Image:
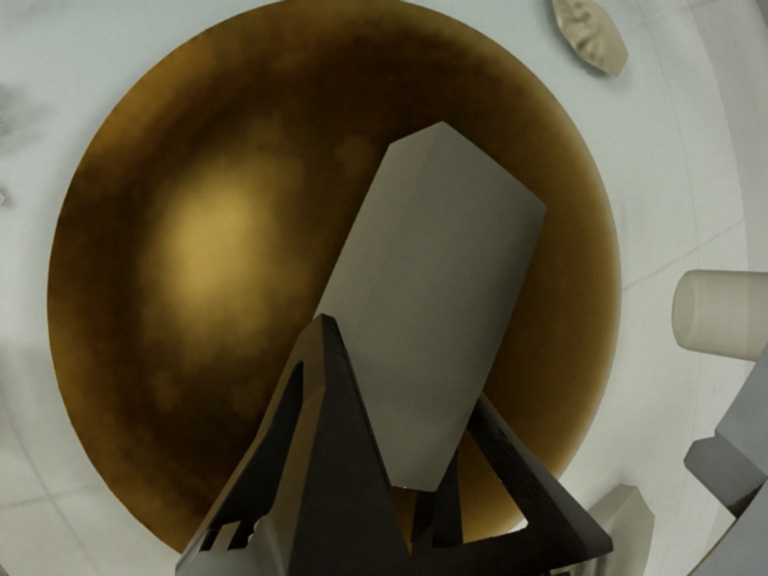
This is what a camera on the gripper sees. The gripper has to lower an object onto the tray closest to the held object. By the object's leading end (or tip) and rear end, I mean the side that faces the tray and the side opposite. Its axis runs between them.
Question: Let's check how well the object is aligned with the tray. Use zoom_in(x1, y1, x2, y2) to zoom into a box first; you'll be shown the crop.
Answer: zoom_in(140, 60, 610, 530)
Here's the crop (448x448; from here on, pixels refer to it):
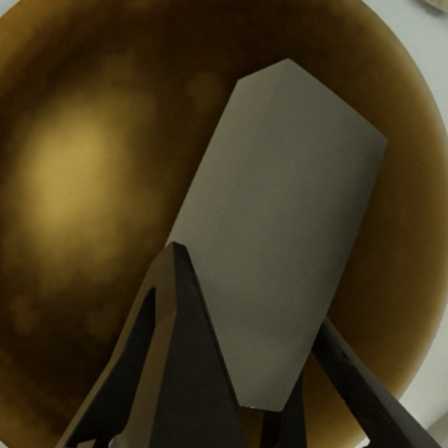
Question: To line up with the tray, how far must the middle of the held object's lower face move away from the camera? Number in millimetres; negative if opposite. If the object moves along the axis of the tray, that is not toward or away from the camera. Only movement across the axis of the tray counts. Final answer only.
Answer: 1.5
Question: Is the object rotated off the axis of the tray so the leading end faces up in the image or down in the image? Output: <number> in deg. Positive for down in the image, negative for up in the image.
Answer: 0
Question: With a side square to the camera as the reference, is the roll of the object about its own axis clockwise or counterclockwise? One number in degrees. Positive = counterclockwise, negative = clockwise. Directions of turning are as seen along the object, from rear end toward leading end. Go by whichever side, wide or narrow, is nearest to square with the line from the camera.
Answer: -11
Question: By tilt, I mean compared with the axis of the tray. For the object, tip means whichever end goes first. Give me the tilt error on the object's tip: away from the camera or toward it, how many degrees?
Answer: Toward the camera, 6°
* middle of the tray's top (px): (234, 244)
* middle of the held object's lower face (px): (239, 232)
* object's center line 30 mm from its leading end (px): (290, 244)
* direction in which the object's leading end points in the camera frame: [-0.49, -0.08, 0.87]
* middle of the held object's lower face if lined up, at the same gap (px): (240, 246)
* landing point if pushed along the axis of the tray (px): (233, 231)
